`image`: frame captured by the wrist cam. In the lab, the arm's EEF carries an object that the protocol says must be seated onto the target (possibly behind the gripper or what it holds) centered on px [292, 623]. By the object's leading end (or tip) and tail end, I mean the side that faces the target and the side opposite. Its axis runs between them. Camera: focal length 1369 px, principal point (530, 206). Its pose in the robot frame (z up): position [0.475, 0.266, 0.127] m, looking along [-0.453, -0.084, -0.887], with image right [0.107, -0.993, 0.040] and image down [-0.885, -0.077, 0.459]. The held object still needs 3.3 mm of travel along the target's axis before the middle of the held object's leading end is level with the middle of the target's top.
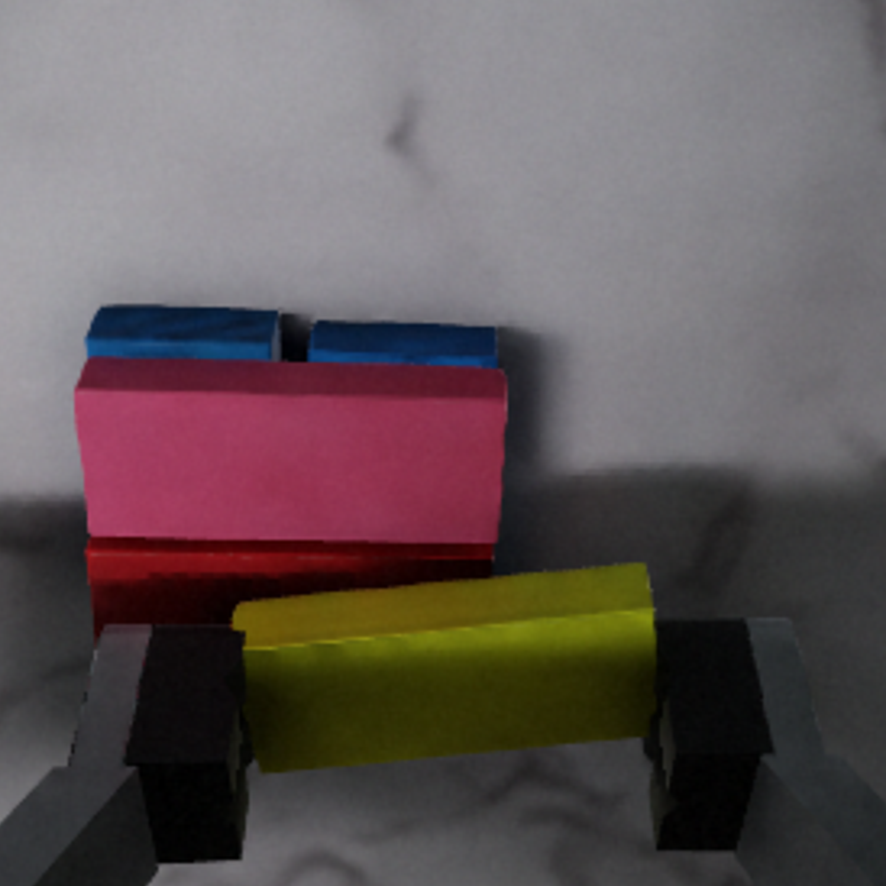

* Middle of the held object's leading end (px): (450, 643)
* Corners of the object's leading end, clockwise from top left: (233, 600), (646, 559), (652, 684), (266, 722)
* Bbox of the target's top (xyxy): [81, 550, 495, 691]
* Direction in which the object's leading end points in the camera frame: [-0.06, -0.52, 0.85]
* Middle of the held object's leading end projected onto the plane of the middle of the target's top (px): (450, 621)
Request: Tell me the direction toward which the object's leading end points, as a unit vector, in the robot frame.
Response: [0.06, 0.02, -1.00]
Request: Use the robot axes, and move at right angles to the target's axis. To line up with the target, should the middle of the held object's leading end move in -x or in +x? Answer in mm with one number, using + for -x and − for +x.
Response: +1.6
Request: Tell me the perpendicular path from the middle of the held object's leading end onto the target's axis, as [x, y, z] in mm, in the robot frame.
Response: [-1.6, 17.1, 0.0]
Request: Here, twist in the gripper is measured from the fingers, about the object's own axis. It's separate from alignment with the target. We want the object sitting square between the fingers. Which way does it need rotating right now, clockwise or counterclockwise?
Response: It needs rotating clockwise, by 7°.
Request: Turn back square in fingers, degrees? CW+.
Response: +7°
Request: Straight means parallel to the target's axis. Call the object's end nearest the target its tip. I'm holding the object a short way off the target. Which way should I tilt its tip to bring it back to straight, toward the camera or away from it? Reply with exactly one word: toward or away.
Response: away
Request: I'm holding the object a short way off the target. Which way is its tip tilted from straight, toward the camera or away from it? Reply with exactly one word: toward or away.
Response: toward
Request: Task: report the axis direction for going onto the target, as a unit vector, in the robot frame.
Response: [0.00, 0.00, -1.00]
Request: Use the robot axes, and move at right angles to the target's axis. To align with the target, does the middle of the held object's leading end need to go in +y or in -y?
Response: +y
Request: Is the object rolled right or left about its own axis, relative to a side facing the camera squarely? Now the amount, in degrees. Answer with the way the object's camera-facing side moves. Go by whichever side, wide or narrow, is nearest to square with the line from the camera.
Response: Left, 6°
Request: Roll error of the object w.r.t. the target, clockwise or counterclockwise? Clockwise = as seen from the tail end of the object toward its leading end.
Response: Counterclockwise
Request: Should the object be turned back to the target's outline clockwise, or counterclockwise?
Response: clockwise
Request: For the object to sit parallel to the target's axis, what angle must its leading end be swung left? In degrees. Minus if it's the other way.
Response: -1
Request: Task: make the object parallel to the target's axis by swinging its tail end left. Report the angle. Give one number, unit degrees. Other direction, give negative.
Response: +1
